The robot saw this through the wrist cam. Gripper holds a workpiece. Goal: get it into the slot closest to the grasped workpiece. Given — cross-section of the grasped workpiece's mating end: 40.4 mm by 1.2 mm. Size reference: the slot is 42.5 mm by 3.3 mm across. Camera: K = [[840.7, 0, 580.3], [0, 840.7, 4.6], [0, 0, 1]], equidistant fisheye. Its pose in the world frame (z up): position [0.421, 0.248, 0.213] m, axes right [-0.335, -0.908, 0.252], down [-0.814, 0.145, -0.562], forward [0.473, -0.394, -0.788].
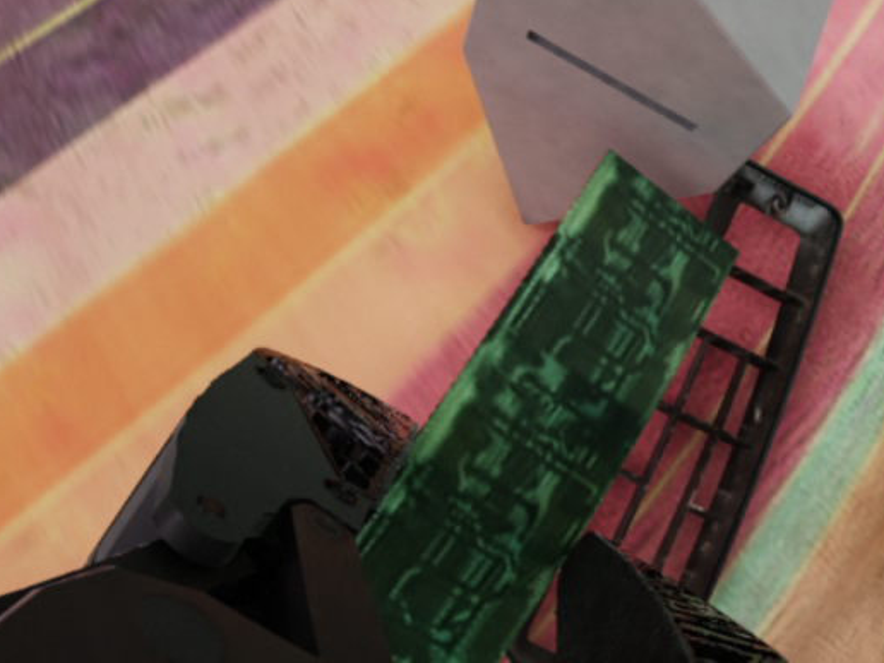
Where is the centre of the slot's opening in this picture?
(611, 81)

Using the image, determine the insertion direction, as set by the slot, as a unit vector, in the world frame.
[0.69, -0.72, 0.00]

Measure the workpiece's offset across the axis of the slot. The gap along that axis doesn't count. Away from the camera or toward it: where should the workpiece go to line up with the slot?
Toward it

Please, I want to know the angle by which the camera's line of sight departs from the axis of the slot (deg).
56

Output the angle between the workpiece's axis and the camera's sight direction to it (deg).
64

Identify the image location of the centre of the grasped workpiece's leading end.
(675, 201)

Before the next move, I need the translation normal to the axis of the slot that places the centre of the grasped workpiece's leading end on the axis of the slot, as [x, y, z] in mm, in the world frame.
[18.9, 18.2, 15.2]

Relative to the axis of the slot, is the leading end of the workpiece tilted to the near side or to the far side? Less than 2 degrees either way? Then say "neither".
Near side

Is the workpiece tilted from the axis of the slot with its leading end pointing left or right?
Right

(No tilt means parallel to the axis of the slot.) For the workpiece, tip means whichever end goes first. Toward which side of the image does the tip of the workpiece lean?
Right

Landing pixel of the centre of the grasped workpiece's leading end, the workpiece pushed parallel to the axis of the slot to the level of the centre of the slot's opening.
(691, 167)

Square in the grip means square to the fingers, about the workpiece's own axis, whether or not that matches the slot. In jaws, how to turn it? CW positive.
-9°

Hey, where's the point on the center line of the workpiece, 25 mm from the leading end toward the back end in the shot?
(623, 291)

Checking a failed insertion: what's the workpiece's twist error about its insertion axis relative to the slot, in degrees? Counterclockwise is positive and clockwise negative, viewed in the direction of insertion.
-13°

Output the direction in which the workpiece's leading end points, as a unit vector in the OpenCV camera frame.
[0.50, -0.67, 0.56]

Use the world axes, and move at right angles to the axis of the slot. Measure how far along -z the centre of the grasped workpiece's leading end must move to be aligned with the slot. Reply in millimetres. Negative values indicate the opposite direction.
-15.2
